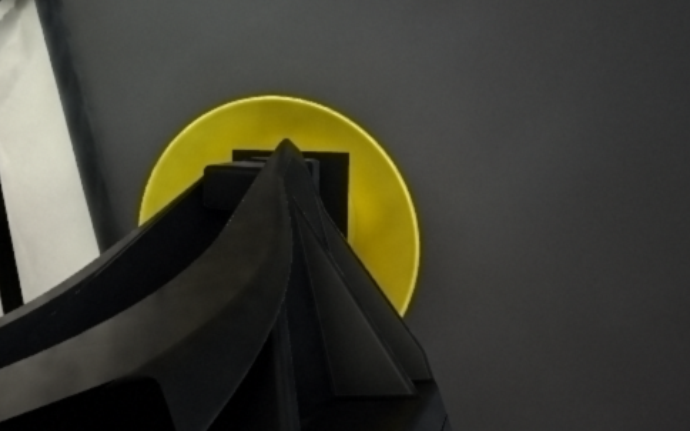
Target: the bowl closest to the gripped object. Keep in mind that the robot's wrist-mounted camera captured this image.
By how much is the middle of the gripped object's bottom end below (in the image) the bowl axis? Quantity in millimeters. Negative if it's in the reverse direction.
-15.7

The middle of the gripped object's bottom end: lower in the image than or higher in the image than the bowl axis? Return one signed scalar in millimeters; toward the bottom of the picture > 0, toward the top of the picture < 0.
-15.7

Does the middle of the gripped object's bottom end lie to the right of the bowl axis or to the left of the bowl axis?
Right

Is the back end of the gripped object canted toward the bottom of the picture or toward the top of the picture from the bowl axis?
Down

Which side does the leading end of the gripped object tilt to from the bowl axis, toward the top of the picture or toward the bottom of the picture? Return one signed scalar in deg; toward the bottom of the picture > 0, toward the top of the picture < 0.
-5

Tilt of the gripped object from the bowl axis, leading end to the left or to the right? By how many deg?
12° right

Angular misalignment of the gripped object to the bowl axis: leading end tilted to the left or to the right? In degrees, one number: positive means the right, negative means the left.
12

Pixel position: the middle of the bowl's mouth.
(264, 236)

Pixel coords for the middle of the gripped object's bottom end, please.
(286, 221)

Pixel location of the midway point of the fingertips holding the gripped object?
(252, 160)

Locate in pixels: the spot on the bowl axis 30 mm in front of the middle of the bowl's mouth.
(252, 248)

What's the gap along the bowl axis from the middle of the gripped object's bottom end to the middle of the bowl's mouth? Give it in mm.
Hard to tell at this size: probably 21 to 41 mm. A closer look would help.

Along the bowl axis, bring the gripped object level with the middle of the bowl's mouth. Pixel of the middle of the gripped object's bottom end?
(293, 211)
